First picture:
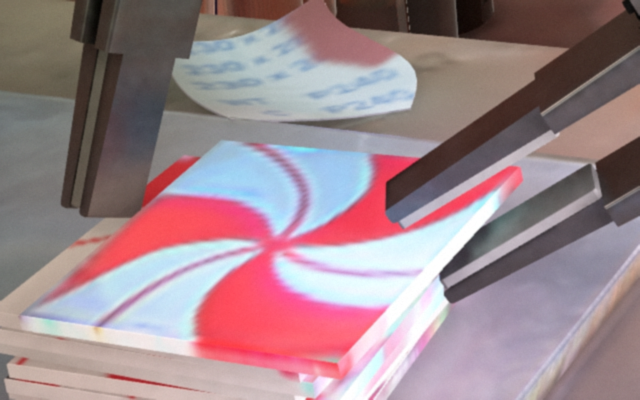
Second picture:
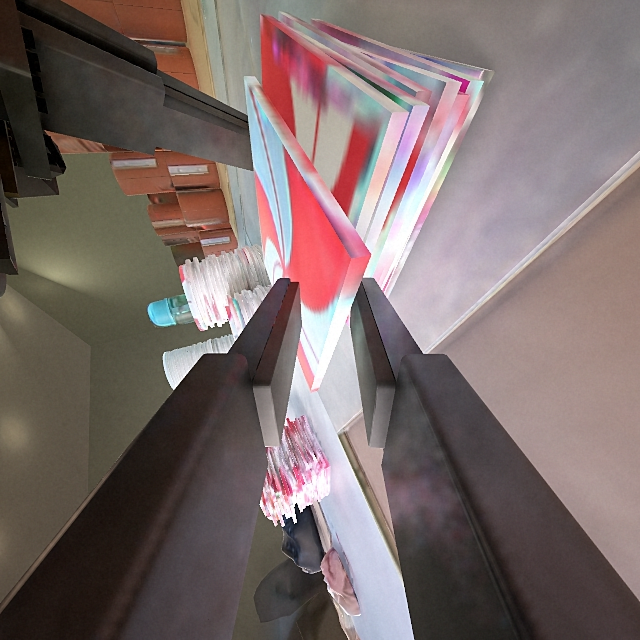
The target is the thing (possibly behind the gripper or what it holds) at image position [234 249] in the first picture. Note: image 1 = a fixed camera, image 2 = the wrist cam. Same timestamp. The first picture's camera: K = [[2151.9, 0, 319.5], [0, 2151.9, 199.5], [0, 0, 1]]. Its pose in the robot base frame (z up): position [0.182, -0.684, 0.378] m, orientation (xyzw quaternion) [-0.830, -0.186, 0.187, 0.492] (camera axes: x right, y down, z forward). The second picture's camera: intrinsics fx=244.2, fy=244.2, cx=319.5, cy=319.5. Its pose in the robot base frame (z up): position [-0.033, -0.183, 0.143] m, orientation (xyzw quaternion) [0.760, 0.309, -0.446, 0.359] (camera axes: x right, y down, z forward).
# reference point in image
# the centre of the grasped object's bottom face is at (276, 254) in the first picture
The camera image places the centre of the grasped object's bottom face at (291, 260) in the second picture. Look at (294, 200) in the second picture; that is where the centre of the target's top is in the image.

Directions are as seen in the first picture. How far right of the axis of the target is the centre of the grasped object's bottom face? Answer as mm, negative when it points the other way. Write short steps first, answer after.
Leading end at (276, 254), target at (234, 249)
Gap along the axis ≈ 9.9 mm
Pushed straight on, it lands at (281, 286)
Its miss has a component of 40.3 px right
Scale that way ≈ 3.62 px/mm
Offset = 40.3 / 3.62 = 11.1 mm
=> +11.1

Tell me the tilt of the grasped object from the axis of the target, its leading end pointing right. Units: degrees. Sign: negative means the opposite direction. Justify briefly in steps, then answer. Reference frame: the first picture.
Leading end at (276, 254)
10 mm back along its center line: (268, 222)
If it were straight, that would be at (271, 221)
The difference has a component of 2.7 px left
At about 3.74 px/mm, that's 2.7 / 3.74 = 0.7 mm
Its tail end leans asin(0.7 / 10) = 4° that way, so its leading end points right
=> +4

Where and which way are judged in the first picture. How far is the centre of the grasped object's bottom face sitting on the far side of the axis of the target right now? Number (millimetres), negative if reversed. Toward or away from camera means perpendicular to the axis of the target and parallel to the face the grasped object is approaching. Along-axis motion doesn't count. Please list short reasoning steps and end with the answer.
The first picture: leading end at (276, 254), target at (234, 249)
The second picture: leading end at (291, 260), target at (294, 200)
Let g be the gap along the axis, d the offset away from the first picture's camera, and s the offset to the right in the first picture
s ≈ 11.1 mm
In the first picture it looks -3.1 mm out along the axis: 0.89 g + 0.46 d = -3.1
In the second picture it looks 25.0 mm across the axis (down is positive): -1.0 d - 0.05 s = 25.0
Solving: g = 9.7 mm, d = -25.6 mm
=> -25.6

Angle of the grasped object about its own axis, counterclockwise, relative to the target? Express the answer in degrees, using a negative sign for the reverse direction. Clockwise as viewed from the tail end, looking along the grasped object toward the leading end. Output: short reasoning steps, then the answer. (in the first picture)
Across its leading end, its midline runs from (129, 236) to (438, 273)
Matched to the target, that would run from (126, 238) to (440, 271)
So it's rolled about 1° clockwise
=> -1

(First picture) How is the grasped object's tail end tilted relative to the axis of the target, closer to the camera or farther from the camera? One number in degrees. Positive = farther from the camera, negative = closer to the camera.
0
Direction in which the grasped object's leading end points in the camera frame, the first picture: [0.20, 0.87, 0.45]
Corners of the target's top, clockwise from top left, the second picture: (257, 11), (394, 110), (322, 337), (265, 226)
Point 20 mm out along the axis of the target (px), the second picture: (253, 204)
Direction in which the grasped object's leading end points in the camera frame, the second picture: [0.93, -0.25, 0.28]
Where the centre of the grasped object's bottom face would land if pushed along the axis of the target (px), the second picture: (311, 256)

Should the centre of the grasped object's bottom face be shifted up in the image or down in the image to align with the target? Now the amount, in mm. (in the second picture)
Up, 26.2 mm
